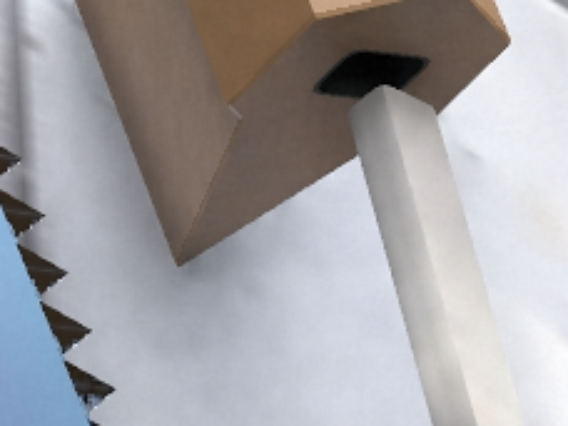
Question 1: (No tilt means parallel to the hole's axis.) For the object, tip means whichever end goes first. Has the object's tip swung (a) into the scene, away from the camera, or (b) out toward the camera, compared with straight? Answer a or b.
a
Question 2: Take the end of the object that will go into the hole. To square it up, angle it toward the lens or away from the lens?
Toward the lens
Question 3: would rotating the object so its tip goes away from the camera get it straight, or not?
no
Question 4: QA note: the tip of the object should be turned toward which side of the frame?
Left
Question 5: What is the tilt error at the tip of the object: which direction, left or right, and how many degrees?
Right, 4.7°
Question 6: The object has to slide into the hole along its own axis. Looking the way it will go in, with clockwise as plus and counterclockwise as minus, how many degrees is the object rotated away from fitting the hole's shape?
+11.2°
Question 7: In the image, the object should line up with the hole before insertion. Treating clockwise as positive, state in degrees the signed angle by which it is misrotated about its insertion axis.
+11.2°
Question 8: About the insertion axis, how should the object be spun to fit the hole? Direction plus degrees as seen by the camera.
CCW 11.2°
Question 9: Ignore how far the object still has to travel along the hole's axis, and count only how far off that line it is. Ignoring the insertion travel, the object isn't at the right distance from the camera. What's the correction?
Bring it closer to the camera.
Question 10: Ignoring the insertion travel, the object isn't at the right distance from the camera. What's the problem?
It's too far from the camera.
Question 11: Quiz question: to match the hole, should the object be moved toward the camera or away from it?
Toward it
